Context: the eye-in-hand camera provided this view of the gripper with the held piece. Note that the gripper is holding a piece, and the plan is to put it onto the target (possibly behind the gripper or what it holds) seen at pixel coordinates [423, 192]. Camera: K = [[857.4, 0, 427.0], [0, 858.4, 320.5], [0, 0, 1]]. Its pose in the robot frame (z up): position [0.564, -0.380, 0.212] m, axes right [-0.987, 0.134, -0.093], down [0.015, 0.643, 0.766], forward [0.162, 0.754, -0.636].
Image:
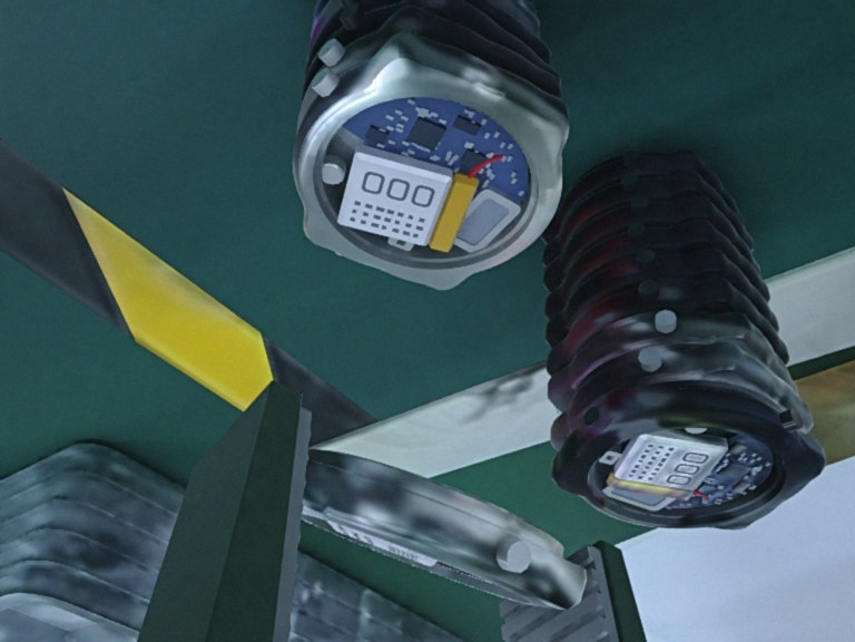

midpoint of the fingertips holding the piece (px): (419, 511)
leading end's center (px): (431, 498)
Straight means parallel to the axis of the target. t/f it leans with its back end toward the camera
false
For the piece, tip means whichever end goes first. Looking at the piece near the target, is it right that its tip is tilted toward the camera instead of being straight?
Yes
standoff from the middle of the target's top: 44 mm
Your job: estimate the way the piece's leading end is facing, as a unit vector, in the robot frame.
[-0.30, -0.30, -0.91]
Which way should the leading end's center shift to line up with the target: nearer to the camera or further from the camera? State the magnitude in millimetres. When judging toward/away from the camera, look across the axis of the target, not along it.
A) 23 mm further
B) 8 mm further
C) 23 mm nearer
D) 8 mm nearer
C
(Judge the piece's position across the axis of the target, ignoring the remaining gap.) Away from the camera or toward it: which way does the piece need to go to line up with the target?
toward
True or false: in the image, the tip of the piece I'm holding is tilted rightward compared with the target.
True
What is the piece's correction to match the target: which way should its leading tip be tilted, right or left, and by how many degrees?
Left, 13 degrees
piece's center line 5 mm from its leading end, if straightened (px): (428, 528)
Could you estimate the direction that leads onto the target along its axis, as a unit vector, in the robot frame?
[0.00, 0.00, -1.00]
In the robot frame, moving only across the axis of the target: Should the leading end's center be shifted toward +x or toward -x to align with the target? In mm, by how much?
+x, 2 mm
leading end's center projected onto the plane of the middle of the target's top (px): (452, 289)
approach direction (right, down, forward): [0.09, -0.77, 0.64]
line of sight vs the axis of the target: 42°
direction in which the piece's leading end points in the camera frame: [0.34, -0.89, 0.30]
